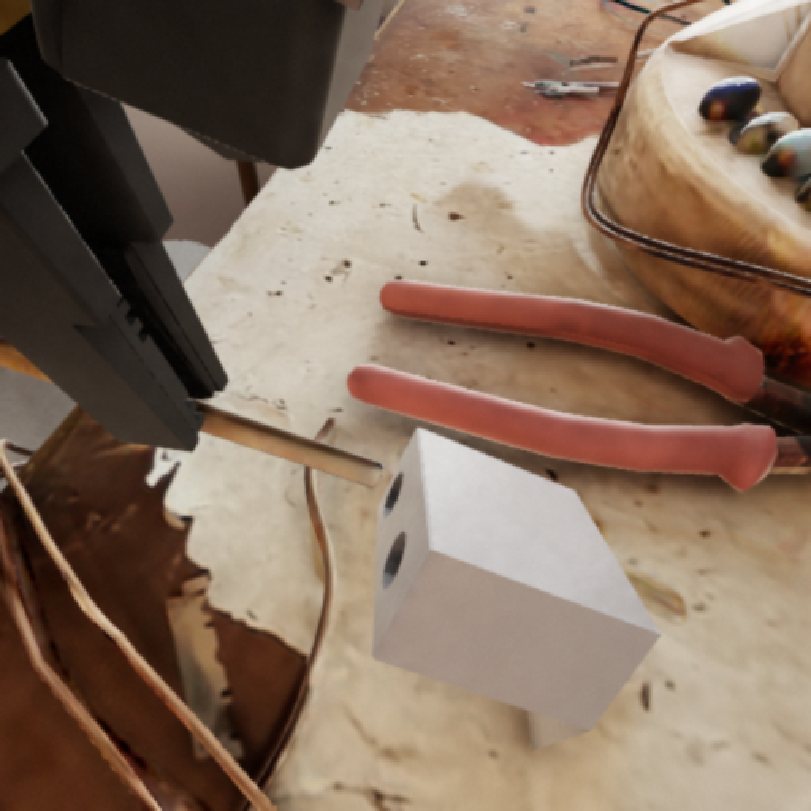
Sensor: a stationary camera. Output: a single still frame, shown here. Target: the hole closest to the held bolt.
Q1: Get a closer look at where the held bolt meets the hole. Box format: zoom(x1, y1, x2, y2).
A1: zoom(240, 360, 470, 590)
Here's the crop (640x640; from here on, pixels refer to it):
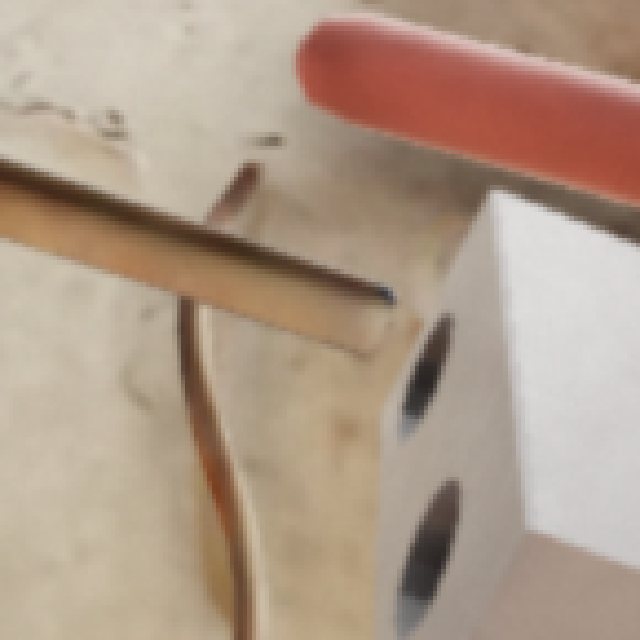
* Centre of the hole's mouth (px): [425, 377]
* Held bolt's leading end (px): [388, 324]
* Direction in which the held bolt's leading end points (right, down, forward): [0.94, 0.33, 0.09]
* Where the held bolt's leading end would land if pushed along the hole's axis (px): [455, 350]
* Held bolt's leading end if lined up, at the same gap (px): [361, 352]
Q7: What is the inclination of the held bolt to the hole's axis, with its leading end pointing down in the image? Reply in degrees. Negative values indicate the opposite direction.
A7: -3
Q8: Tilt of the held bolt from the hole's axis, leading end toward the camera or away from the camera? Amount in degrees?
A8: Toward, 5°
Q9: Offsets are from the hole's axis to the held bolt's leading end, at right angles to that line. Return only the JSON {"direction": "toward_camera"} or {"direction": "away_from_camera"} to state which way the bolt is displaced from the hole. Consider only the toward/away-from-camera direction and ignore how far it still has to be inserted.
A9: {"direction": "toward_camera"}
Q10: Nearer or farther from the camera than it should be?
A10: nearer
